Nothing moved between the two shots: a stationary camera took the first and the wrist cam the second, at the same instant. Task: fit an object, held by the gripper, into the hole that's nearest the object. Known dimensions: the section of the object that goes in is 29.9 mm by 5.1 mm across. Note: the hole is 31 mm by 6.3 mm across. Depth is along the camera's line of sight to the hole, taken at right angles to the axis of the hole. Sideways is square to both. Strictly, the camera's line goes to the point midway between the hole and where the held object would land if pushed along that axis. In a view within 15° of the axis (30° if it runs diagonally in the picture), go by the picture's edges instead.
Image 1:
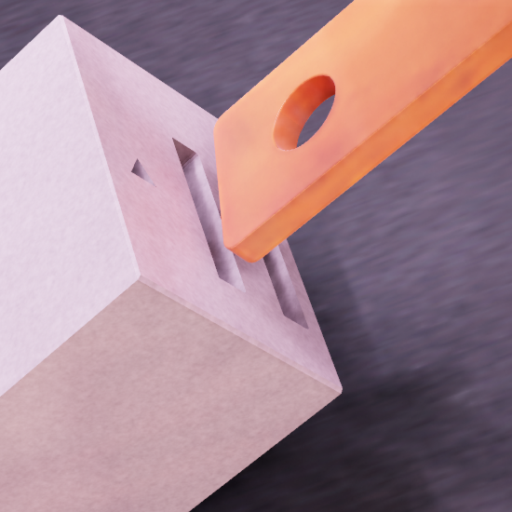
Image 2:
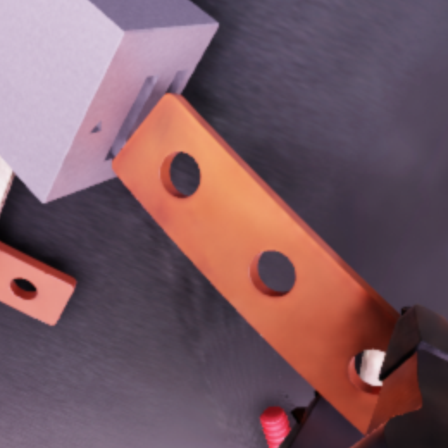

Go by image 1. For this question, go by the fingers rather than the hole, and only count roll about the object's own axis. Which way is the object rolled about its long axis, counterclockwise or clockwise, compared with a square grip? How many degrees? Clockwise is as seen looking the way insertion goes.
Clockwise, 10°
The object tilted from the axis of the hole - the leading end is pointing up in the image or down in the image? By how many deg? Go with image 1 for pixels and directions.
Up, 1°
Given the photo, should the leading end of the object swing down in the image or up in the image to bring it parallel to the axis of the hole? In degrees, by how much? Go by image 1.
Down, 1°
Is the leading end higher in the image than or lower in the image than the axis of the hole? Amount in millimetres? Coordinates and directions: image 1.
0 mm
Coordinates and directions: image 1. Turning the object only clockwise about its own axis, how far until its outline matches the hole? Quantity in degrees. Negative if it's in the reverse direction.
-9
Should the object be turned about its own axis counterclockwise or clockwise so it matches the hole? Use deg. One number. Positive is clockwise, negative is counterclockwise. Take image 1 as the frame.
-9
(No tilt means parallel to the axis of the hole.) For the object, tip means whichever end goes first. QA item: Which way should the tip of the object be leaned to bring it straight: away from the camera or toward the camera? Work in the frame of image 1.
The tip should be leaned 6° toward the camera.
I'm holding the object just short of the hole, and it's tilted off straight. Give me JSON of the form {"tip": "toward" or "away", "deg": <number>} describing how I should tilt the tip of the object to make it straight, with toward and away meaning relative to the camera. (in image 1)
{"tip": "toward", "deg": 6}
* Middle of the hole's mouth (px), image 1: (208, 213)
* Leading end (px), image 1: (229, 195)
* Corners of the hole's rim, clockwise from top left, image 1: (171, 136), (198, 154), (247, 294), (219, 277)
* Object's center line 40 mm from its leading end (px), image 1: (425, 32)
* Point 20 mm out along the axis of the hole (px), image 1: (304, 131)
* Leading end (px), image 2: (142, 128)
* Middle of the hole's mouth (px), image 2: (130, 119)
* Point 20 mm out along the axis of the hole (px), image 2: (180, 164)
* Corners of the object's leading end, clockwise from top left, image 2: (166, 90), (176, 90), (119, 163), (108, 165)
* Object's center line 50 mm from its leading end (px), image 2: (263, 260)
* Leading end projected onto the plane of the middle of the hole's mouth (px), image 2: (131, 118)
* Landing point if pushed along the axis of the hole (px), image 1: (208, 213)
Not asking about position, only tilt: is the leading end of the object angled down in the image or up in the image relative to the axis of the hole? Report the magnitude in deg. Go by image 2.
Up, 6°
